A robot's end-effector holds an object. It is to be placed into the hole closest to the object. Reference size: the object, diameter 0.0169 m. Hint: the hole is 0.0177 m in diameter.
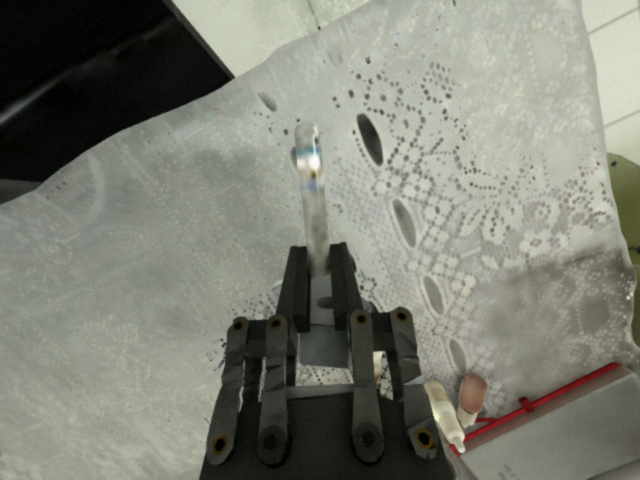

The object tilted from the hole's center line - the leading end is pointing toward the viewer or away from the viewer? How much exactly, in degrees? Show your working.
If it were straight, the object would be seen about 67° from end-on
It's seen about 63° from end-on
Its tail end leans 67 - 63 = 4° toward the viewer, so its leading end points away from the viewer
=> Away, 4 deg

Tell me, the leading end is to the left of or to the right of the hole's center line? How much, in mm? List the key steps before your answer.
Leading end at [320, 271], hole at [328, 302]
Gap along the axis ≈ 24.6 mm
Pushed straight in, it lands at [321, 301]
Its miss has a component of 7.0 px to the left
Scale that way ≈ 1.32 px/mm
Offset = 7.0 / 1.32 = 5.3 mm
=> Left, 5.3 mm

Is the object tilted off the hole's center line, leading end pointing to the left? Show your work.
Leading end at [320, 271]
50 mm back along its center line: [314, 204]
If it were straight, that would be at [319, 202]
The difference has a component of 5.7 px to the left
At about 1.49 px/mm, that's 5.7 / 1.49 = 3.8 mm
Its tail end leans asin(3.8 / 50) = 4° that way, so its leading end points to the right
=> No
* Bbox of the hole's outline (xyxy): [316, 296, 339, 308]
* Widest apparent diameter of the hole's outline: 24 px
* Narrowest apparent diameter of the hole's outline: 12 px
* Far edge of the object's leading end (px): [320, 266]
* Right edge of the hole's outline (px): [339, 302]
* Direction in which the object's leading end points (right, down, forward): [0.09, 0.94, 0.33]
